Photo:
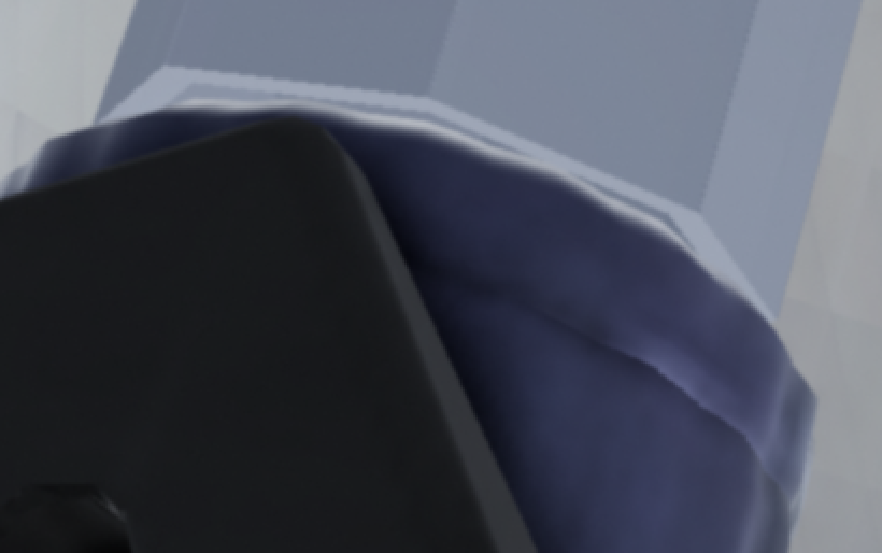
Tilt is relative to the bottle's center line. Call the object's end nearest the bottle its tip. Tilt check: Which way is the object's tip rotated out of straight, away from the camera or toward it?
The tip is rotated 9° away from the camera.
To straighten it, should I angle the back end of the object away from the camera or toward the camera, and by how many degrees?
Away from the camera, 9 degrees
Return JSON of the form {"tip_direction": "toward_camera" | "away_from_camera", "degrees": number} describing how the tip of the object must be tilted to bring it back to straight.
{"tip_direction": "toward_camera", "degrees": 9}
